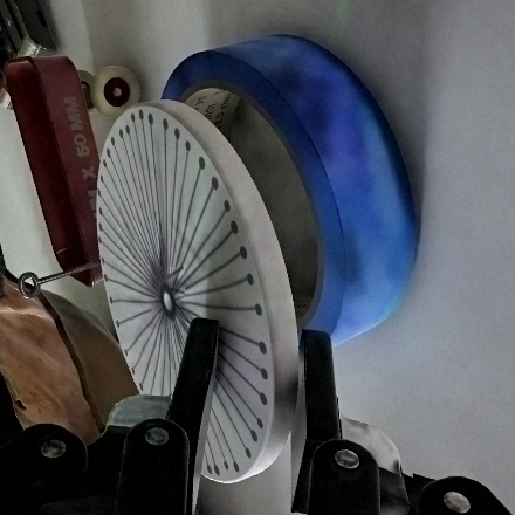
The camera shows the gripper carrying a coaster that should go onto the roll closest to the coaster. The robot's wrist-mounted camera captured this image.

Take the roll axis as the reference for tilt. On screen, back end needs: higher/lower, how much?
Lower, 7°
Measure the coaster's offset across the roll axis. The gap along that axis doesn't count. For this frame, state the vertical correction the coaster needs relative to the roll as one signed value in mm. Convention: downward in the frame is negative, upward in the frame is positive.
+16 mm
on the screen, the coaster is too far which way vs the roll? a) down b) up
a
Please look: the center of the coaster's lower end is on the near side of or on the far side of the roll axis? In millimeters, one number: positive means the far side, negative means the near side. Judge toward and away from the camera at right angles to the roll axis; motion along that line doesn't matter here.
-6
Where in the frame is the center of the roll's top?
(234, 213)
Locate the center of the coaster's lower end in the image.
(191, 289)
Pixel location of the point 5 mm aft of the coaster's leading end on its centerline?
(175, 293)
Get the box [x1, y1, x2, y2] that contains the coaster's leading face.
[117, 99, 303, 473]
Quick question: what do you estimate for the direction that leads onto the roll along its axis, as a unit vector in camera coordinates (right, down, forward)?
[0.85, -0.33, 0.42]
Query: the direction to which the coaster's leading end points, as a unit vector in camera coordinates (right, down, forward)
[0.88, -0.21, 0.43]
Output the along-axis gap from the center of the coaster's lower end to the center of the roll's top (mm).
25 mm
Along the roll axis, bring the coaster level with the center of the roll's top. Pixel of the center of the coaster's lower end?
(264, 259)
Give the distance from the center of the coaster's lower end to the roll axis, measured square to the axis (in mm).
17 mm
